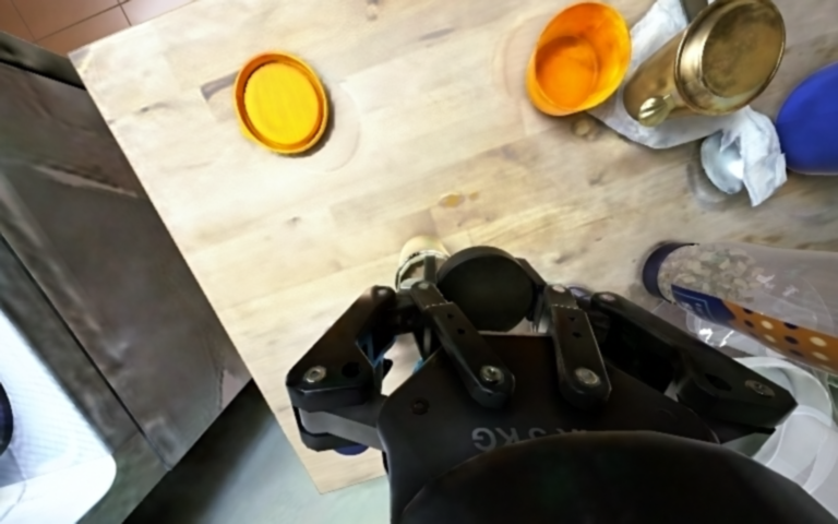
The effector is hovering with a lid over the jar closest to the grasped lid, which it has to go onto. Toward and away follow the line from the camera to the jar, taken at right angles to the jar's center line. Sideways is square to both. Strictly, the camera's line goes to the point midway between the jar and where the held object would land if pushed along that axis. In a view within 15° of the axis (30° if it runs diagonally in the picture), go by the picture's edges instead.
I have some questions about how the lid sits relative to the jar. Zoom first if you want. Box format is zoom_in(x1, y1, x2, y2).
zoom_in(360, 170, 570, 380)
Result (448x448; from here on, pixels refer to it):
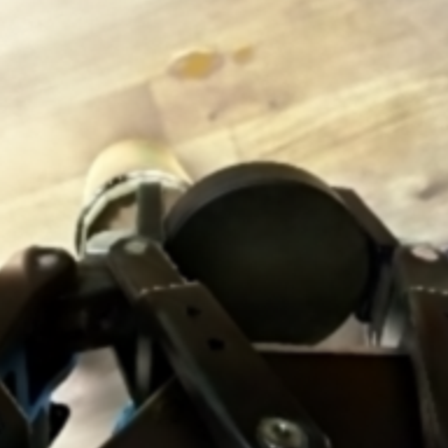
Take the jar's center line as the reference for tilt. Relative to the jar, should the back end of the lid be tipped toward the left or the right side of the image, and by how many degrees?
Toward the right side, 7 degrees
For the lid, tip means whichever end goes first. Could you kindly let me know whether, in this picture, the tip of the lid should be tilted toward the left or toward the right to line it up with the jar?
The tip should be tilted toward the left.
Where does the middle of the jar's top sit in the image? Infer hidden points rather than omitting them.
(148, 252)
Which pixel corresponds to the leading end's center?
(254, 251)
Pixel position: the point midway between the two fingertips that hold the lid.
(238, 212)
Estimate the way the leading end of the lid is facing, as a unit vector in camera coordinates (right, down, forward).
[0.04, -0.38, 0.92]
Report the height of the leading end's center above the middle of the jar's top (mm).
29.2 mm
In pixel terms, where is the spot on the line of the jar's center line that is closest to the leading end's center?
(155, 289)
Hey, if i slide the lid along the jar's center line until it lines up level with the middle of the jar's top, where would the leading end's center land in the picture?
(231, 220)
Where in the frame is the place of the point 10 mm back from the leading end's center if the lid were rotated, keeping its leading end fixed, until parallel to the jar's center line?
(264, 265)
